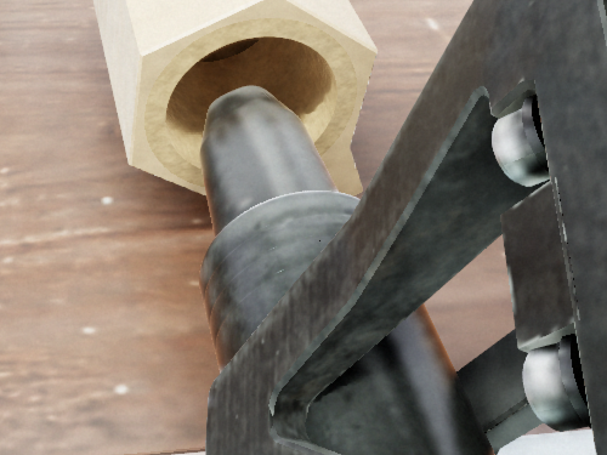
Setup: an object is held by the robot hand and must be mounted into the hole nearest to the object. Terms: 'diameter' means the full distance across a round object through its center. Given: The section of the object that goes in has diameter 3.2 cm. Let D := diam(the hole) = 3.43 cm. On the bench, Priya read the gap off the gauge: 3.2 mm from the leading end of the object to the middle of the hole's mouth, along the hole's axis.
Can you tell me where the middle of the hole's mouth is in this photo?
(252, 110)
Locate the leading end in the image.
(244, 118)
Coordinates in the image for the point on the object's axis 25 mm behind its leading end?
(277, 211)
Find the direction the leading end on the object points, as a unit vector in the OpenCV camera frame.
[-0.23, -0.65, 0.73]
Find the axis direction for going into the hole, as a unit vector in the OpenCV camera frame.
[-0.24, -0.64, 0.73]
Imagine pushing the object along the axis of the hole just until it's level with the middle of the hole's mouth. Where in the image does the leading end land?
(240, 108)
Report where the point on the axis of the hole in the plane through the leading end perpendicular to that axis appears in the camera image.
(256, 120)
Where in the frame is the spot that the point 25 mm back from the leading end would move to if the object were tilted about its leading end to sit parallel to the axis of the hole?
(278, 210)
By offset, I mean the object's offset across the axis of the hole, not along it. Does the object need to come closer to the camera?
No.
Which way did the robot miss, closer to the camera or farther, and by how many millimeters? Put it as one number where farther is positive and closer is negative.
-2 mm
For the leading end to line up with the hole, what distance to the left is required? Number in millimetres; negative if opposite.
-2
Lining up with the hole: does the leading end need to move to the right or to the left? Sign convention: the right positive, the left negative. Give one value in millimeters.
+2
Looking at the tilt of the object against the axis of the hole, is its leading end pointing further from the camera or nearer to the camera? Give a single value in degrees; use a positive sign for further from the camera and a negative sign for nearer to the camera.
-1
